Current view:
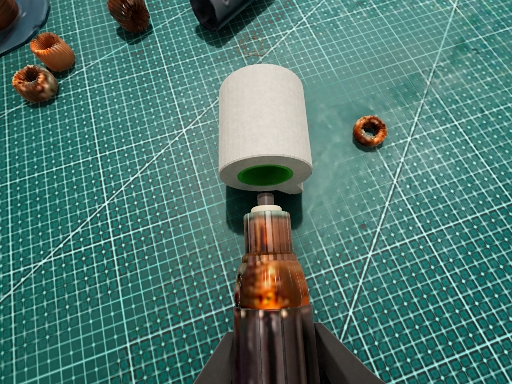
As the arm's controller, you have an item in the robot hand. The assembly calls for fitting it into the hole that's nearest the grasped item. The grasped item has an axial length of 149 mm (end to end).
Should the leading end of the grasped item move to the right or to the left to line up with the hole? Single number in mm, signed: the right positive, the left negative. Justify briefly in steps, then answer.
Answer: Leading end at [265, 194], hole at [265, 176]
Gap along the axis ≈ 7.2 mm
Pushed straight in, it lands at [264, 179]
Its miss has a component of 1.2 px to the left
Scale that way ≈ 2.33 px/mm
Offset = 1.2 / 2.33 = 0.5 mm
So: 0.5
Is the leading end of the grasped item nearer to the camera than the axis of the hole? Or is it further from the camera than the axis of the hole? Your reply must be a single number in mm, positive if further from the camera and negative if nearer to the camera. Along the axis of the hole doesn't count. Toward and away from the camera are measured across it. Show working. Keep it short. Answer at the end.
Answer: Leading end at [265, 194], hole at [265, 176]
Gap along the axis ≈ 7.2 mm
Pushed straight in, it lands at [264, 179]
Its miss has a component of 2.6 px further from the camera
Scale that way ≈ 0.86 px/mm
Offset = 2.6 / 0.86 = 3.0 mm
So: 3.0
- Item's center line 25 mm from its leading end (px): [268, 254]
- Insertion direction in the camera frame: [-0.04, -0.95, 0.32]
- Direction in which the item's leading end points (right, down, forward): [-0.05, -0.96, 0.29]
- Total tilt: 2°
